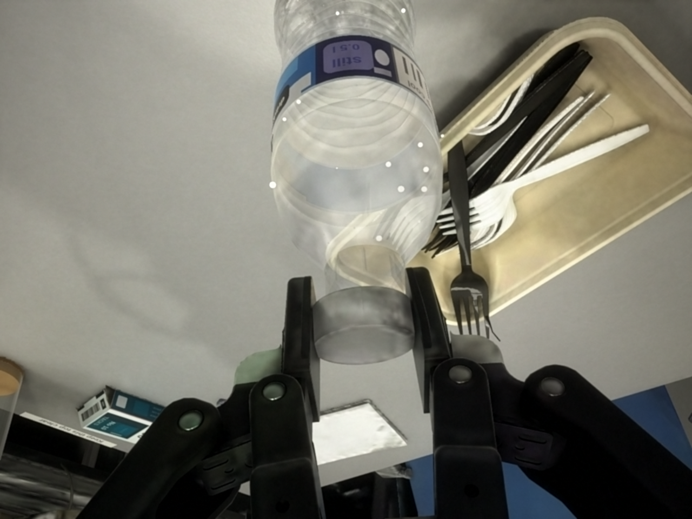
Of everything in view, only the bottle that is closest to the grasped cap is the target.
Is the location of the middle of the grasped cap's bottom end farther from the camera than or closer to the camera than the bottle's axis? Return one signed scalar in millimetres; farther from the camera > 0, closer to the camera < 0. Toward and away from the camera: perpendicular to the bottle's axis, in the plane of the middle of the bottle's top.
-0.2
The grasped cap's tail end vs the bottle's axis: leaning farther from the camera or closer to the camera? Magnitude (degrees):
Farther, 10°
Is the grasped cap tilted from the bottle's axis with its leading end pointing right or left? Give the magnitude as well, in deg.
Left, 1°
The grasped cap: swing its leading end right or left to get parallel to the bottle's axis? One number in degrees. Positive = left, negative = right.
-1
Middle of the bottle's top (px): (366,295)
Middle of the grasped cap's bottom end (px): (361,308)
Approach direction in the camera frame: [-0.04, -0.76, 0.65]
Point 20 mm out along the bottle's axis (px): (371,353)
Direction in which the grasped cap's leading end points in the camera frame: [-0.07, -0.86, 0.51]
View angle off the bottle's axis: 53°
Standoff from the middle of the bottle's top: 4.9 mm
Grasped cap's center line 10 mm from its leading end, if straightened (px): (363,337)
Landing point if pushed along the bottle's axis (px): (360,295)
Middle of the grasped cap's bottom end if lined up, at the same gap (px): (367,308)
